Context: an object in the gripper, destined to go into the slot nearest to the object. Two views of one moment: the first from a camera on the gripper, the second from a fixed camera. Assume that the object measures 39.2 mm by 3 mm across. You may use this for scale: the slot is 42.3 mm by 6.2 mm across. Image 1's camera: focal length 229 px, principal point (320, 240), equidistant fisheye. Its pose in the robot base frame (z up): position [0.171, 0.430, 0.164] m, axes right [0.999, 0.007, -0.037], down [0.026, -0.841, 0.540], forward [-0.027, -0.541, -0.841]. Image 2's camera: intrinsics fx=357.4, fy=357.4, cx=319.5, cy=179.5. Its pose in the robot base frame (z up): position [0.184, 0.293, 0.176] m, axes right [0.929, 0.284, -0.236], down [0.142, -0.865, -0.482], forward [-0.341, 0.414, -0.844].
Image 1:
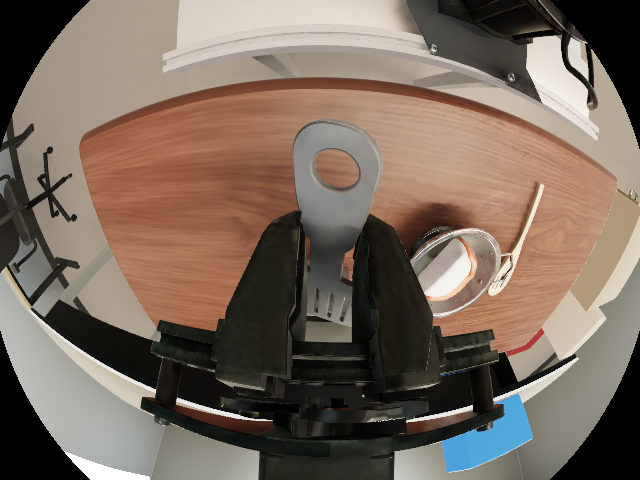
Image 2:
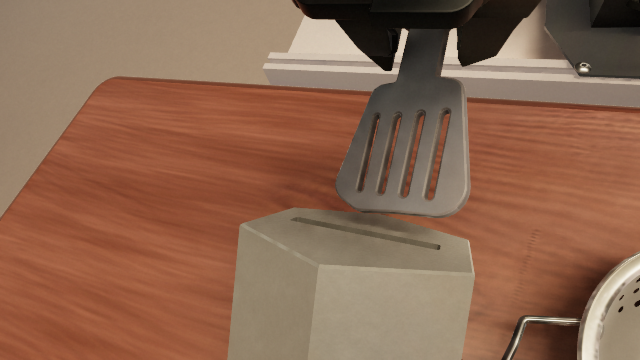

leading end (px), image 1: (322, 316)
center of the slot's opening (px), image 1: (310, 316)
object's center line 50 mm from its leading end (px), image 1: (327, 259)
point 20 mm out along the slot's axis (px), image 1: (307, 311)
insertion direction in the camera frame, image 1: [0.01, 0.42, 0.91]
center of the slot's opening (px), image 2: (361, 231)
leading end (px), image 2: (388, 216)
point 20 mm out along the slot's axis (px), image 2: (370, 160)
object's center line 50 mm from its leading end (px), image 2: (424, 52)
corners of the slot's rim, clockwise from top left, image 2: (288, 220), (297, 216), (440, 244), (439, 250)
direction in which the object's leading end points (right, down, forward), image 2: [-0.25, 0.95, -0.20]
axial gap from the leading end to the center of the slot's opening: 5.9 mm
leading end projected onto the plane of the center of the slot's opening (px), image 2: (386, 237)
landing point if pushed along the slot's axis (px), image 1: (322, 317)

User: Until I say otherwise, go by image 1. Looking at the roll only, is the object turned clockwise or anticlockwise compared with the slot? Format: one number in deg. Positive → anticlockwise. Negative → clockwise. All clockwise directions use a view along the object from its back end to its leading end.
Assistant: -20

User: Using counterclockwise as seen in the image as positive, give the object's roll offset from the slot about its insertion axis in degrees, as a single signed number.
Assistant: -20

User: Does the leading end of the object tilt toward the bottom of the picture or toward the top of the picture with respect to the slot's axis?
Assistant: down

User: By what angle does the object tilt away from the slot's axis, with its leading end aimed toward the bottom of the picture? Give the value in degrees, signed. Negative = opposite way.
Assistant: +19

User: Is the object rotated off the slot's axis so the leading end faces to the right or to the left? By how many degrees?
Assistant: left, 2°

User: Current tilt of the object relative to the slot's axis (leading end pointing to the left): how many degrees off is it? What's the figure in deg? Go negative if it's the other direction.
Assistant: +2

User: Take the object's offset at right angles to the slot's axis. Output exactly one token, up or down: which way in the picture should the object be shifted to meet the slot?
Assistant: up

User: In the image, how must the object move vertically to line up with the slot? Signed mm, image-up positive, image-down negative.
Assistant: +0.9 mm

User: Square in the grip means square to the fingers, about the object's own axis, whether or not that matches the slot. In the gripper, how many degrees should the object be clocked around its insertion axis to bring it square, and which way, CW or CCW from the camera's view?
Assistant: 20° CCW

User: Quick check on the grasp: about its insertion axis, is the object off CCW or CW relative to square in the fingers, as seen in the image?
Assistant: CW

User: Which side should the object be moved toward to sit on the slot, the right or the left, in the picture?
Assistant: left

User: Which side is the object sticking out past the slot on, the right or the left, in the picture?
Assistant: right

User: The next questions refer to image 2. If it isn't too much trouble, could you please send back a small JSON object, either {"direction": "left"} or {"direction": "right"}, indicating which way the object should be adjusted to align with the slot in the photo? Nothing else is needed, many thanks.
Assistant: {"direction": "left"}

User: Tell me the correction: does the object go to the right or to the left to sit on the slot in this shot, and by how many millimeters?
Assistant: To the left, 6.9 millimeters
